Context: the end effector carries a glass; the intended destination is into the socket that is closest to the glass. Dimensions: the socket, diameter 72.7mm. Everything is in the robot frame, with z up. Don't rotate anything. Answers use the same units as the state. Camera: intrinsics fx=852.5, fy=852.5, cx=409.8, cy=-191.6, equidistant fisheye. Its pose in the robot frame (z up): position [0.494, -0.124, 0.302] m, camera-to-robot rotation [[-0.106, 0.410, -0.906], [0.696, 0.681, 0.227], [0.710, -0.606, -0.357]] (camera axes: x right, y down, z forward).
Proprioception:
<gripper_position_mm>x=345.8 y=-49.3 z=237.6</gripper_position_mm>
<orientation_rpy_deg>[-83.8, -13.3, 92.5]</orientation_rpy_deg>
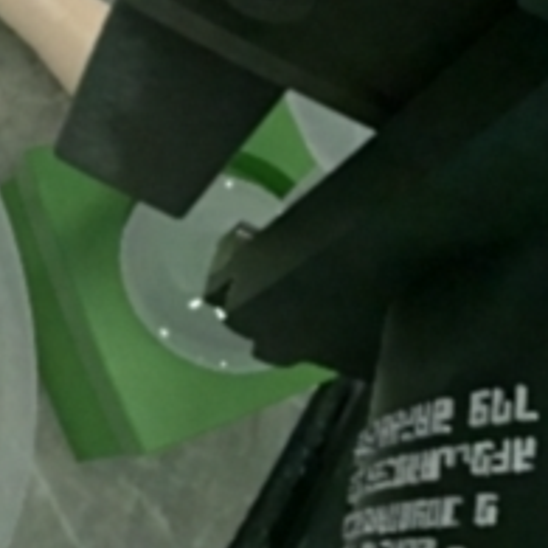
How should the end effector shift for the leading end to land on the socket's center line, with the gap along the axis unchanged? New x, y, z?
x=333.5 y=-49.6 z=240.5

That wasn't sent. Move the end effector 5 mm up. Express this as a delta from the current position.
x=0.0 y=0.0 z=5.0
